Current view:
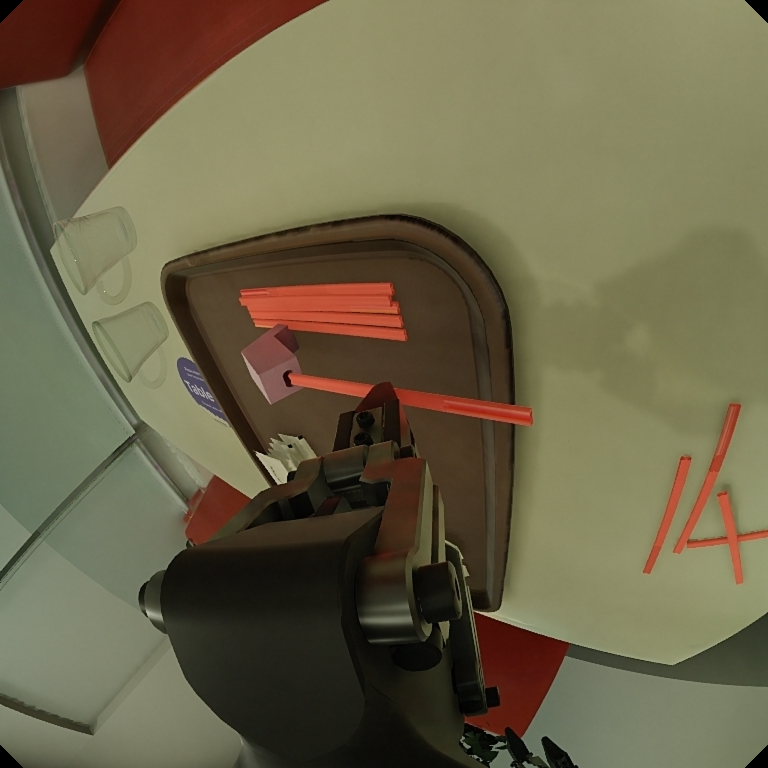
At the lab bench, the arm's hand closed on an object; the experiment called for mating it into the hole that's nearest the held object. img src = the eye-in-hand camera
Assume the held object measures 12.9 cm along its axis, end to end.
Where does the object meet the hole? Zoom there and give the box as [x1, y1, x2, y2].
[240, 340, 340, 440]
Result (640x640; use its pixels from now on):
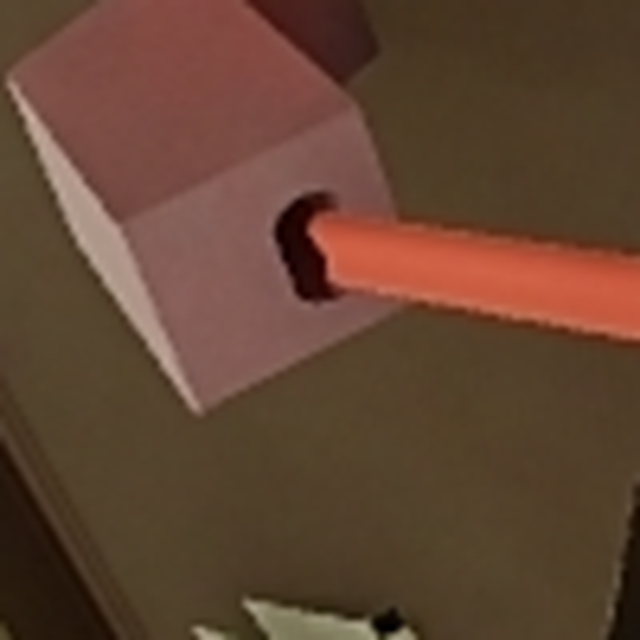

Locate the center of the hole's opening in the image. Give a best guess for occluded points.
[320, 247]

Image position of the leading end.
[331, 248]

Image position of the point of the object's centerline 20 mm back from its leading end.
[473, 271]

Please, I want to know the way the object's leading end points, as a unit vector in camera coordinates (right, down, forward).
[-0.74, -0.10, 0.66]

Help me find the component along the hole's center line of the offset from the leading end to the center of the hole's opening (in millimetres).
5.5

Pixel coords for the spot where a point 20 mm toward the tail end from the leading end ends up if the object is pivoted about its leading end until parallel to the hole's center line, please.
[420, 342]

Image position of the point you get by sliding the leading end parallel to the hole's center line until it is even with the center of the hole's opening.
[309, 225]

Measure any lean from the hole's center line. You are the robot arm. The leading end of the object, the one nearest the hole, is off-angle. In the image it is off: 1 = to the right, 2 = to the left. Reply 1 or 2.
2

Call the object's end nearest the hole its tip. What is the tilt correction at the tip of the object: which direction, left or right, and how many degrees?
Right, 16°

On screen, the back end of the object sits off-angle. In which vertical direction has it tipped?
Up

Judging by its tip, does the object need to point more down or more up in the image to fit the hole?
up

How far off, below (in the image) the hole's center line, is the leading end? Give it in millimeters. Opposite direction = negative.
-2.3

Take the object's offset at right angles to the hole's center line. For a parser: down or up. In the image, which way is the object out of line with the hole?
up
